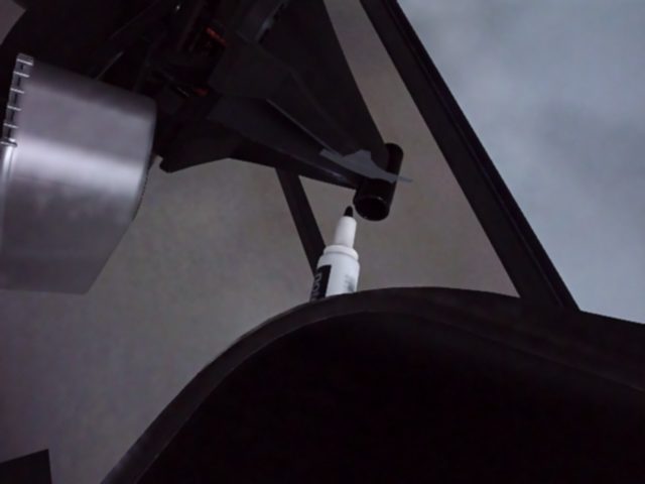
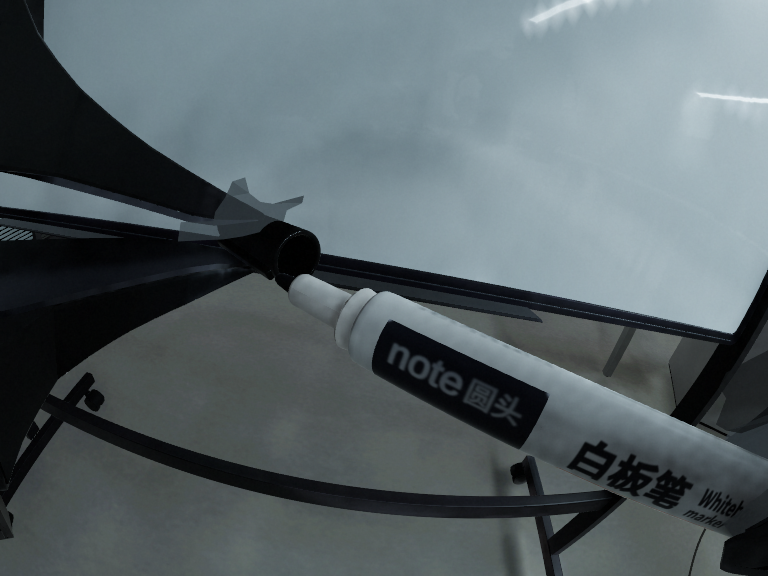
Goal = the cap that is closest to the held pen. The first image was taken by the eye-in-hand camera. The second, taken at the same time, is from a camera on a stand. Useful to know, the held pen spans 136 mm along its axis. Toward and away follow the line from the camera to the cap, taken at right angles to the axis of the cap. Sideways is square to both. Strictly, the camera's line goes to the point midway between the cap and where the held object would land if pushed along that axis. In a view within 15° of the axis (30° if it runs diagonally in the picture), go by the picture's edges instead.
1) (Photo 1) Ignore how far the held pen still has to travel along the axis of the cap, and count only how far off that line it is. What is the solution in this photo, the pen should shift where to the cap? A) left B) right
B

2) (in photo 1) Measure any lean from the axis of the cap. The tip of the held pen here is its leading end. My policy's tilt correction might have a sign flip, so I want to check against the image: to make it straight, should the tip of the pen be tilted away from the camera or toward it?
The tip should be tilted away from the camera.

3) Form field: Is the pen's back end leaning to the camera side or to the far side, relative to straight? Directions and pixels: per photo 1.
The back end leans 4° to the far side.

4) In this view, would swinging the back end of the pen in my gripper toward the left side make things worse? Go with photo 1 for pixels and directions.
No
